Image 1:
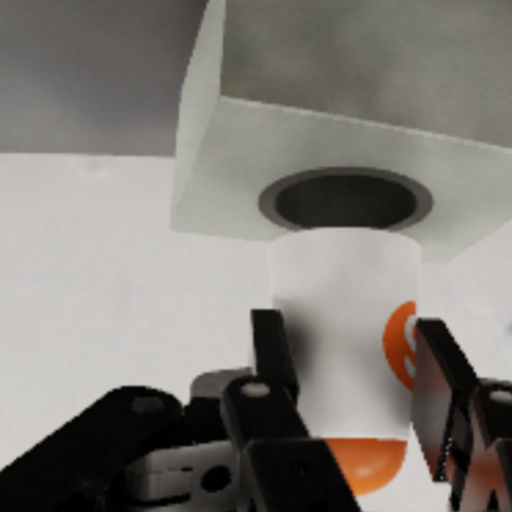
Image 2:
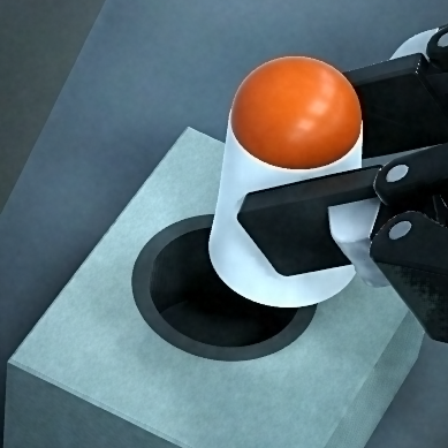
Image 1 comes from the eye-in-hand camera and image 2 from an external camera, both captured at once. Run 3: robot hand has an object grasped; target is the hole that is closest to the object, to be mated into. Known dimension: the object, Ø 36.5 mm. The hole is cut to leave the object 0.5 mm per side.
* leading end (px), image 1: (344, 251)
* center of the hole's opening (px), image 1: (345, 206)
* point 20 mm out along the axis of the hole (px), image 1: (346, 278)
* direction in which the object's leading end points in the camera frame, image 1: [0.04, -0.97, 0.25]
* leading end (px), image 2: (285, 248)
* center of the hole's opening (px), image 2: (225, 285)
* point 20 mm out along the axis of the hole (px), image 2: (233, 233)
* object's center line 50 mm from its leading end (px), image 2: (297, 103)
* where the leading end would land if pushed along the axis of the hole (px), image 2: (276, 292)
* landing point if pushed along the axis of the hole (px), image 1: (344, 185)

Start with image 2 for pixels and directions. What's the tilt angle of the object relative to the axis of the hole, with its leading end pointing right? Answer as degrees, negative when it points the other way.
4

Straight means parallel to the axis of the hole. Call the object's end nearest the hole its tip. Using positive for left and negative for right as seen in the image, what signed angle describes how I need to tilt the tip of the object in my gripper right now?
4°
